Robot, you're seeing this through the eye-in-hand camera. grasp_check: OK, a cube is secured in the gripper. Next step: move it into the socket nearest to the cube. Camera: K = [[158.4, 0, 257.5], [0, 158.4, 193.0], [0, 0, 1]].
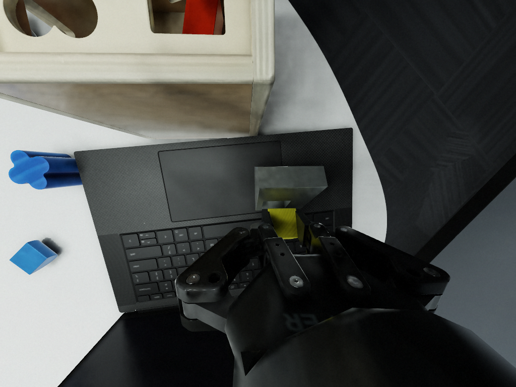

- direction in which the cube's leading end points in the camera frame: [-0.02, -0.95, 0.31]
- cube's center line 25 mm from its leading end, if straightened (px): (281, 234)
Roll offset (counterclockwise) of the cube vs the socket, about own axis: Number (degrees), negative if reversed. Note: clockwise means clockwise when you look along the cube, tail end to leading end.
1
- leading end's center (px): (279, 211)
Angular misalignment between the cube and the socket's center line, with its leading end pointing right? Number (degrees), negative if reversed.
2
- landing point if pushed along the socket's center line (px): (278, 203)
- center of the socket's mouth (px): (275, 205)
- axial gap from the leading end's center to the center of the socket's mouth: 8.8 mm
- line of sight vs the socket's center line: 75°
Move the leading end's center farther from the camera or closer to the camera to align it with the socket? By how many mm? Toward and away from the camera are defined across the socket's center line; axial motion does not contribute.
Hard to tell from this view: somewhere between 3.0 mm closer and 16.0 mm farther. A closer look or another angle would help.
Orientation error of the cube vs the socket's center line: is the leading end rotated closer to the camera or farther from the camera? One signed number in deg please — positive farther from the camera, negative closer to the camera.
-1
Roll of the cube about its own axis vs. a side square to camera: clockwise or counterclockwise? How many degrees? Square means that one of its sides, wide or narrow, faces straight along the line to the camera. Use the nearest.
clockwise, 11°
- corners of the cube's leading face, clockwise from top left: (267, 208), (296, 208), (289, 213), (265, 214)
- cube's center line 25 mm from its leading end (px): (280, 234)
